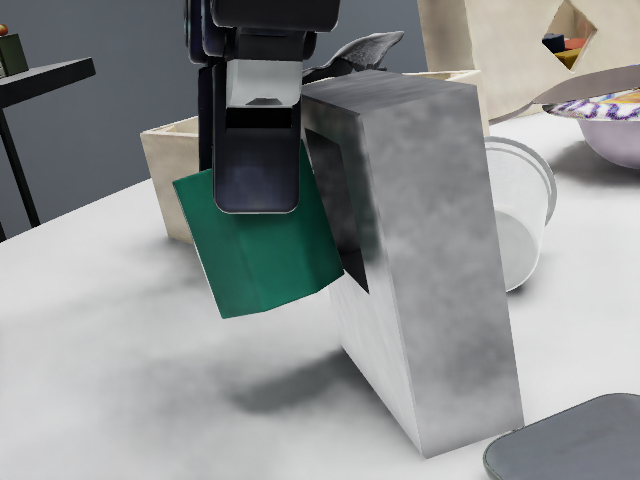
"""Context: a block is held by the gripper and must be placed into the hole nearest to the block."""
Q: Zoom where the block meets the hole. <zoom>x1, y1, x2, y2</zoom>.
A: <zoom>130, 80, 400, 350</zoom>
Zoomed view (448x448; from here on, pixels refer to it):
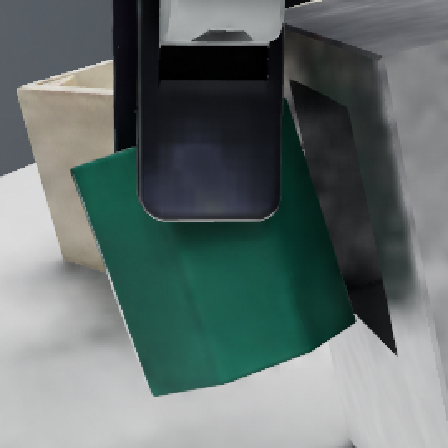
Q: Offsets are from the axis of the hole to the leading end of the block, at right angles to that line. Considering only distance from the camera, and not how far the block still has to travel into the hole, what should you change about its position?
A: Move it closer to the camera
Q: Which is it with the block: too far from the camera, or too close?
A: Too far from the camera, 9 mm.
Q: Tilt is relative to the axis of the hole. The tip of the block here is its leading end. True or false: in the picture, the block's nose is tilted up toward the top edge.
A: True
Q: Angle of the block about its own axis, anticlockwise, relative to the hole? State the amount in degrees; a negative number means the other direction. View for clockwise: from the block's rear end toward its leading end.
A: 11
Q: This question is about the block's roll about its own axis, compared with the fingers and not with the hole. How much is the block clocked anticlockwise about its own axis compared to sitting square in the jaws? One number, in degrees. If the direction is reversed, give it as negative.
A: 6
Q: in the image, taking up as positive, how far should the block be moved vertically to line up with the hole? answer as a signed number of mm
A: -1 mm
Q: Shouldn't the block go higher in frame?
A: No
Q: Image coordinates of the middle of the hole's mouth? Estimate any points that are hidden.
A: (340, 210)
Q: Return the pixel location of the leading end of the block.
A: (313, 209)
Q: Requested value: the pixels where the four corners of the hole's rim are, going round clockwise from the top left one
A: (288, 77), (347, 106), (398, 358), (334, 293)
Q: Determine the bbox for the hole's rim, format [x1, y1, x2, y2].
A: [288, 77, 398, 358]
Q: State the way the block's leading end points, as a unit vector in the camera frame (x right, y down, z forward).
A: [0.93, -0.32, 0.18]
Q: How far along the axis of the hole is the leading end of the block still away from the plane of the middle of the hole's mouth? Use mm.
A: 3 mm
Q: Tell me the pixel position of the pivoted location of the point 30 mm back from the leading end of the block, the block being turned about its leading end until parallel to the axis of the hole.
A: (146, 254)
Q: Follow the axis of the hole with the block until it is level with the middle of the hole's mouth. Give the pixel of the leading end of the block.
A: (327, 205)
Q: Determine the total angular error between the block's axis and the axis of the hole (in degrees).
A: 3°
